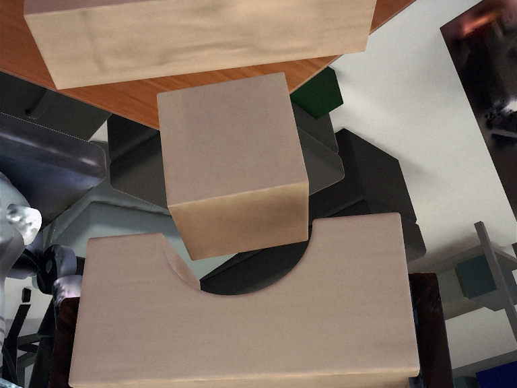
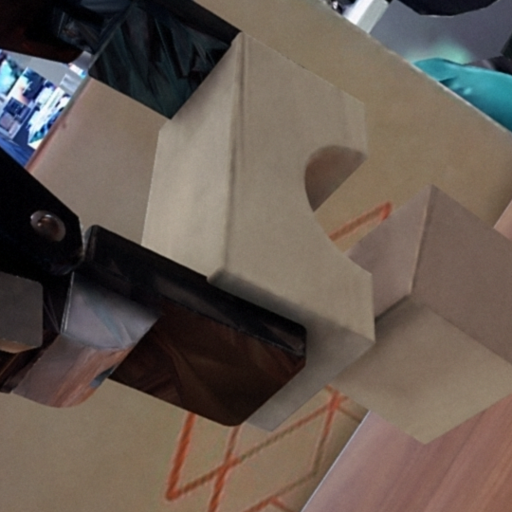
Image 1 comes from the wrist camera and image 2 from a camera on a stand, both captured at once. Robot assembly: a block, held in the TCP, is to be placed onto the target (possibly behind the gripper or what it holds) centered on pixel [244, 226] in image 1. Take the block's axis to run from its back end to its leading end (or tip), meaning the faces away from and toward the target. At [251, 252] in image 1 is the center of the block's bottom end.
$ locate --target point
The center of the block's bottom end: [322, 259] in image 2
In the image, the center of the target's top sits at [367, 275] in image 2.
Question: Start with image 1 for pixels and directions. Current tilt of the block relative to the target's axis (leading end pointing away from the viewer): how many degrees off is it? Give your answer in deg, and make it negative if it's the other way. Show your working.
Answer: Leading end at [251, 252]
20 mm back along its center line: [251, 347]
If it were straight, that would be at [266, 346]
The difference has a component of 0.3 px away from the viewer
At about 1.32 px/mm, that's 0.3 / 1.32 = 0.2 mm
Its back end leans asin(0.2 / 20) = 1° that way, so its leading end points toward the viewer
Final answer: -1
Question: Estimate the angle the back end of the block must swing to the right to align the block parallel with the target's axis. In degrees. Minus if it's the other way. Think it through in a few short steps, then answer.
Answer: Leading end at [251, 252]
20 mm back along its center line: [251, 347]
If it were straight, that would be at [266, 346]
The difference has a component of 15.4 px to the left
At about 5.12 px/mm, that's 15.4 / 5.12 = 3.0 mm
Its back end leans asin(3.0 / 20) = 9° that way, so its leading end points to the right
Final answer: 9
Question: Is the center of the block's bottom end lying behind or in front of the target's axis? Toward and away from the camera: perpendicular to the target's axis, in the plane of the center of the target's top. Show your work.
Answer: Image 1: leading end at [251, 252], target at [244, 226]
Image 2: leading end at [322, 259], target at [367, 275]
Let g be the gap along the axis, d the offset away from image 1's camera, and s the offset to the right in image 1
s ≈ 0.5 mm
In image 1 it looks 5.7 mm out along the axis: 0.9 g + 0.43 d = 5.7
In image 2 it looks 2.1 mm across the axis (down is positive): -0.72 d - 0.69 s = 2.1
Solving: g = 8.0 mm, d = -3.4 mm
Final answer: in front
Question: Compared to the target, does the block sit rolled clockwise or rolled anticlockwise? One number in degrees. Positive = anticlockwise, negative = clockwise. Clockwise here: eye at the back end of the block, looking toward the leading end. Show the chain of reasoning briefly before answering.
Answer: Across its leading end, its midline runs from [114, 263] to [399, 241]
Matched to the target, that would run from [109, 257] to [397, 247]
So it's rolled about 7° anticlockwise
Final answer: 7
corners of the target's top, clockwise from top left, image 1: [165, 207], [310, 181], [310, 242], [190, 263]
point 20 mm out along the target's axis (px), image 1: [258, 313]
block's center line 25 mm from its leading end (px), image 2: [203, 198]
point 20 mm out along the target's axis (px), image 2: [277, 215]
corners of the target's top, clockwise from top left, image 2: [332, 259], [430, 178], [408, 294], [302, 373]
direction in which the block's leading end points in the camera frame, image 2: [0.78, 0.41, 0.47]
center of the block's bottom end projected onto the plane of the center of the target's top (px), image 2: [356, 281]
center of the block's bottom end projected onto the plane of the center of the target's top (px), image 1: [246, 219]
